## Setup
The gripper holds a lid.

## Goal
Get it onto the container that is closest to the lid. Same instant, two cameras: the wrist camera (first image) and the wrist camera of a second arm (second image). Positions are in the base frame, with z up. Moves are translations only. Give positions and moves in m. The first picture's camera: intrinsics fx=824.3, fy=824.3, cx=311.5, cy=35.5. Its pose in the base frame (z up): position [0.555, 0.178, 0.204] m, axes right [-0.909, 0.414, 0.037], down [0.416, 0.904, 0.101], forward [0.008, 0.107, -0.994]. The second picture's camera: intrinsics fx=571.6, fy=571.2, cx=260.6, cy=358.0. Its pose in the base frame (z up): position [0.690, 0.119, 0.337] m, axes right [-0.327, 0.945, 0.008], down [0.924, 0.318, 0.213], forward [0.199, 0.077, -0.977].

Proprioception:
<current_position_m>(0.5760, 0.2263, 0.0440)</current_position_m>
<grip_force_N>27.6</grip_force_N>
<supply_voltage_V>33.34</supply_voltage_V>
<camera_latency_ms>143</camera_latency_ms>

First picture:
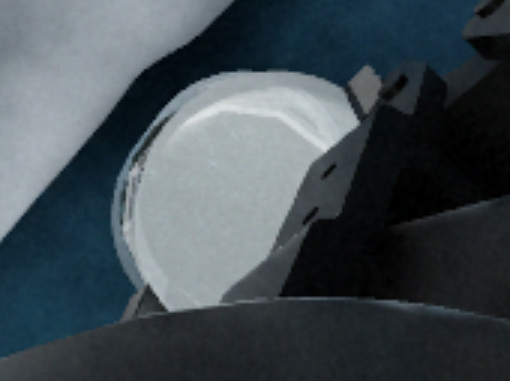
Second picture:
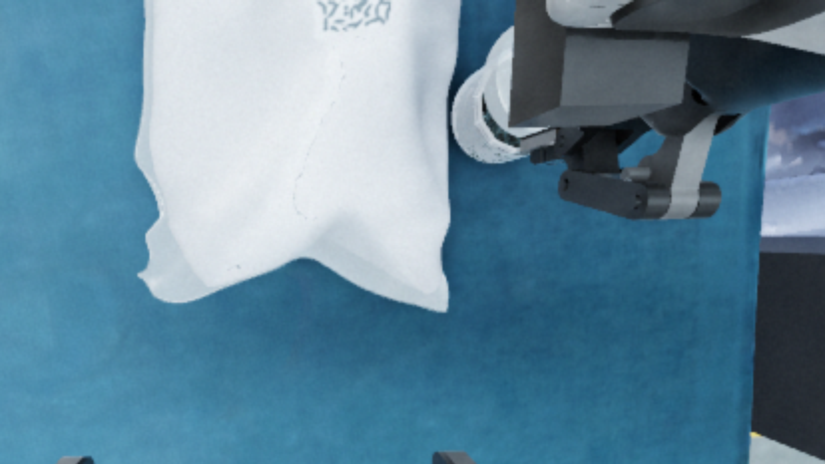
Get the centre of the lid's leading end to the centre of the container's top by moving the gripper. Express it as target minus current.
(0.0087, 0.0009, -0.0034)
